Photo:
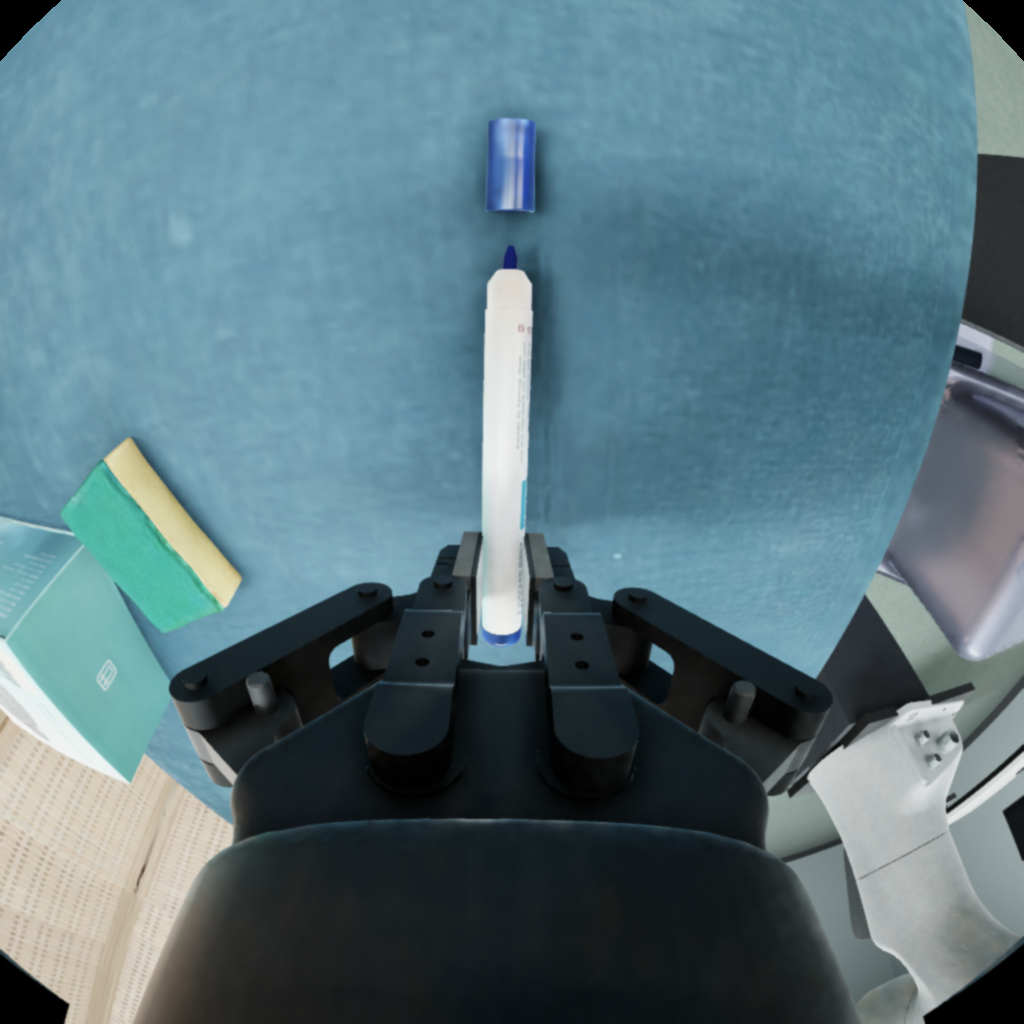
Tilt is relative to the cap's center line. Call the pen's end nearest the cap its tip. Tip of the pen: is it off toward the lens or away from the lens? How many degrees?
Away from the lens, 16°
